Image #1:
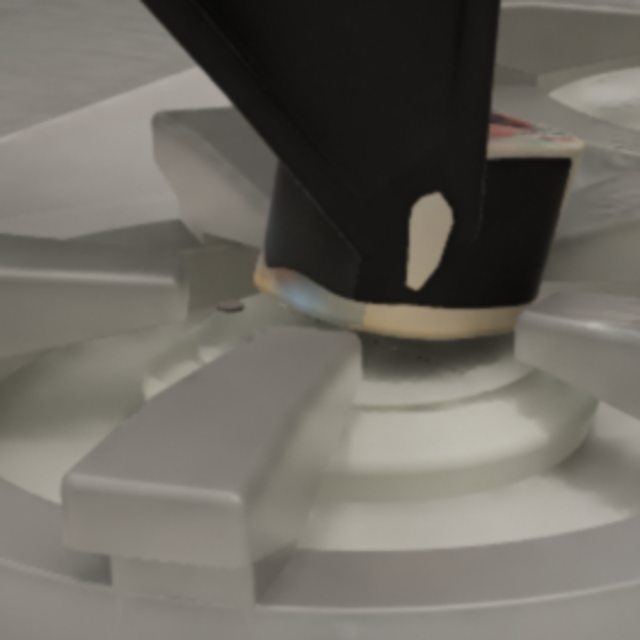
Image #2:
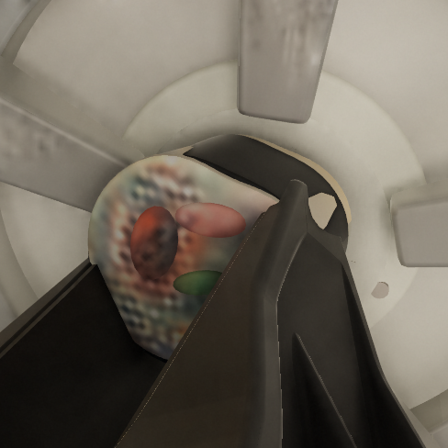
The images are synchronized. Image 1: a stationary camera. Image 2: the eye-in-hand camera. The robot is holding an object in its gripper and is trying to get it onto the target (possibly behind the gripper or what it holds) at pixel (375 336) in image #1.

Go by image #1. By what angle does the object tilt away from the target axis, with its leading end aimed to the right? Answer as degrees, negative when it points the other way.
-7

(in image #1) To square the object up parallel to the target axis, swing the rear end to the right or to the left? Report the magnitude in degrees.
Left, 7 degrees

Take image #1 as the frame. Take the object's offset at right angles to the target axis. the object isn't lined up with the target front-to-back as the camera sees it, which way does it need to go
back, away from the camera

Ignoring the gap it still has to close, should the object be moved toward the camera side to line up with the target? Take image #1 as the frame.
No

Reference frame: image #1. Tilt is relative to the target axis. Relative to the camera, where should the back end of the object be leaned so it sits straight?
Toward the camera

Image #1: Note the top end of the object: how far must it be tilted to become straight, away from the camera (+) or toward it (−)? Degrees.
-7°
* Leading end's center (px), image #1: x=390, y=307
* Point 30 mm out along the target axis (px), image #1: x=371, y=90
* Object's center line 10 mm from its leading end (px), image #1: x=399, y=225
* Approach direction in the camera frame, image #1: [-0.05, 0.89, 0.45]
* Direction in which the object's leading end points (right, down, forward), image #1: [-0.16, 0.93, 0.33]
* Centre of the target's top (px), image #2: x=261, y=231
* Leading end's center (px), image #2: x=258, y=230
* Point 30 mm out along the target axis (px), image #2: x=232, y=325
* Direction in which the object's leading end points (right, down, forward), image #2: [0.27, -0.34, 0.90]
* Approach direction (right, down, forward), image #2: [0.11, -0.40, 0.91]
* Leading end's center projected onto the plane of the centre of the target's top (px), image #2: x=261, y=219
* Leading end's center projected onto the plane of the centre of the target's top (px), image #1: x=390, y=339

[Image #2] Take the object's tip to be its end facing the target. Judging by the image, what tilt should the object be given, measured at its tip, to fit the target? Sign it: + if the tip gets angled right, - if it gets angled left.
-10°

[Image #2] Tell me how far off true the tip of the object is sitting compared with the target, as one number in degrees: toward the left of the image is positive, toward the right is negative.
-10°
